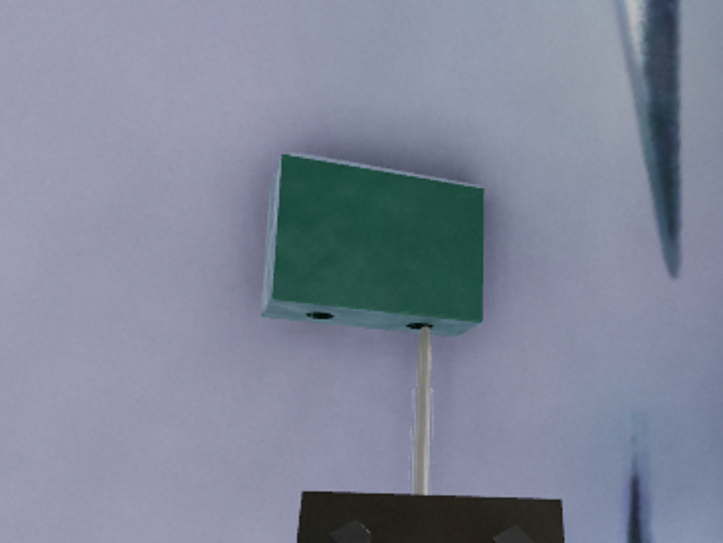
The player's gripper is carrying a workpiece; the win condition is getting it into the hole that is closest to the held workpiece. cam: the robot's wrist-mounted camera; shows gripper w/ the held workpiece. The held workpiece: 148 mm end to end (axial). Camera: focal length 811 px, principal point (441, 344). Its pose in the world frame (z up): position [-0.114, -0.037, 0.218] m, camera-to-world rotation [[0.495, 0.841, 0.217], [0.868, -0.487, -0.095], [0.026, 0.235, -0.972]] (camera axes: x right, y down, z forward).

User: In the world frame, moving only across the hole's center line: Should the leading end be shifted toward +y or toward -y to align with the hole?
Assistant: -y
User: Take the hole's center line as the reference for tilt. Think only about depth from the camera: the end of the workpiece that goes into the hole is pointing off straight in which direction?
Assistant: Away from the camera
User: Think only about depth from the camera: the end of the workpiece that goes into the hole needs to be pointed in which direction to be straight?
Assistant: Toward the camera
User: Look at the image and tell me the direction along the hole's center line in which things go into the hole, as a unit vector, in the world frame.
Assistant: [-0.76, 0.47, -0.44]
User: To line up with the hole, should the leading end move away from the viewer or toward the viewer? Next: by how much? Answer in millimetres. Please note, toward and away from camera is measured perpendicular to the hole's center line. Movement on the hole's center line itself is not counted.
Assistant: 2.0 mm away
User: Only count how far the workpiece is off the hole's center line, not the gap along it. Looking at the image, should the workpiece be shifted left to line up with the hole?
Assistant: Yes
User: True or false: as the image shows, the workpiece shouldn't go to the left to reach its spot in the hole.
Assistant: False
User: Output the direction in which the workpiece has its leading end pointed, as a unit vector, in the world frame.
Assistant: [-0.66, 0.42, -0.62]
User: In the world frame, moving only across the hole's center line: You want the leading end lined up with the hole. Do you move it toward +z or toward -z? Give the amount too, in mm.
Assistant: Unclear from this view: probably between 4.0 mm -z and 6.0 mm +z. A closer look or another angle would help.
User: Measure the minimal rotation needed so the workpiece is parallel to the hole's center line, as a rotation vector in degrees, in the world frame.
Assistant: [6, 11, 0]
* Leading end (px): (425, 328)
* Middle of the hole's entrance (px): (419, 326)
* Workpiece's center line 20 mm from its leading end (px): (422, 407)
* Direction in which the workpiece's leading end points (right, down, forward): [0.02, -0.91, 0.42]
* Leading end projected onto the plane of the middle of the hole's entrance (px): (425, 324)
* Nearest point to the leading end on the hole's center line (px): (419, 330)
